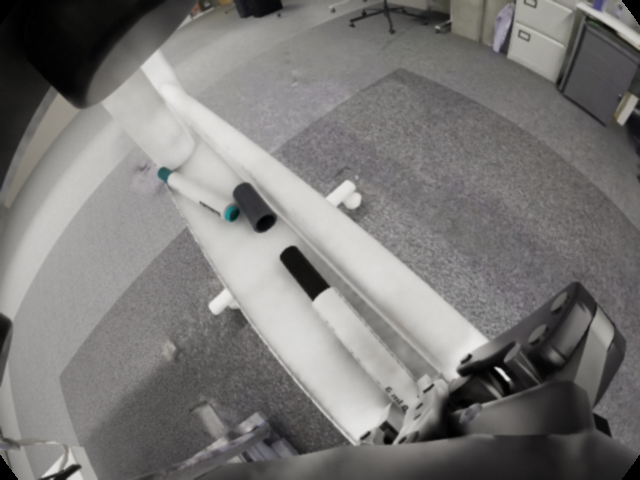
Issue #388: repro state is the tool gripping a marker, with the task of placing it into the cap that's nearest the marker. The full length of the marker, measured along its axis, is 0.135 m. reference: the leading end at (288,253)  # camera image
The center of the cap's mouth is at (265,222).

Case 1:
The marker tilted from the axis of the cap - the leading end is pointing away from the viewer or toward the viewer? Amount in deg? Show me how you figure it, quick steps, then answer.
If it were straight, the marker would be seen about 61° from end-on
It's seen about 60° from end-on
Its back end leans 61 - 60 = 1° toward the viewer, so its leading end points away from the viewer
Answer: 1 degree away
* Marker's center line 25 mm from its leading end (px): (310,280)
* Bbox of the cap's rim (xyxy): [255, 214, 274, 230]
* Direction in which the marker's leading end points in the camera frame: [-0.60, -0.65, 0.46]
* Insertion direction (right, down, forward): [-0.58, -0.67, 0.46]
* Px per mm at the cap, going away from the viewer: 0.8
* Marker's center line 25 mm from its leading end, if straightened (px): (309,281)
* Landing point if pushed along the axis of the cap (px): (264,221)
